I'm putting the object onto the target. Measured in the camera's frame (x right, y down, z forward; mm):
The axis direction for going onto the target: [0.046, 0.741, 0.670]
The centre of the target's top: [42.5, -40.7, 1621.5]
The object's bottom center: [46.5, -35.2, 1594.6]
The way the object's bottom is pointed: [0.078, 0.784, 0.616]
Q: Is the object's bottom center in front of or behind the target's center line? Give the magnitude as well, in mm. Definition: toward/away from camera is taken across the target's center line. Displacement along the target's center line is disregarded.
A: In front, 23.7 mm
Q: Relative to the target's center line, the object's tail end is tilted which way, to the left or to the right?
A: Left
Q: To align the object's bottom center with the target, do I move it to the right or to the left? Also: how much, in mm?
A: Left, 4.6 mm
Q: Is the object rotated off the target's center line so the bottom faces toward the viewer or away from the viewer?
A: Toward
